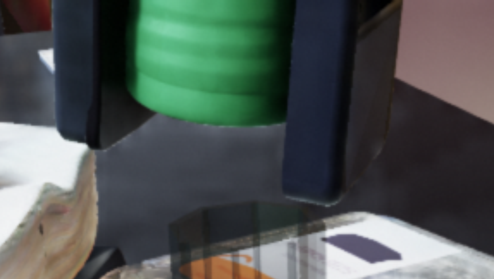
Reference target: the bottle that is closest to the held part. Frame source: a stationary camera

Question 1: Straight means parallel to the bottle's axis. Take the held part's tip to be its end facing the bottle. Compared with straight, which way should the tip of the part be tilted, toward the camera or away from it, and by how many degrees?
Toward the camera, 9°
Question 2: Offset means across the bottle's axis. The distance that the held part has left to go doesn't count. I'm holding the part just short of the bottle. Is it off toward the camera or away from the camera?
It's off away from the camera.
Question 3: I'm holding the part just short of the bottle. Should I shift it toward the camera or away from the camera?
I should shift it toward the camera.
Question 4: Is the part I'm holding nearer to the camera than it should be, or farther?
It's farther than it should be.
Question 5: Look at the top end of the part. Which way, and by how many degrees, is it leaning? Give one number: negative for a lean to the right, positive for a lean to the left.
-8°
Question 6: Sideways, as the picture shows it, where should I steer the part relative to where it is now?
Further right
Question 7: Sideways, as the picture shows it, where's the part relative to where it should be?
Too far left
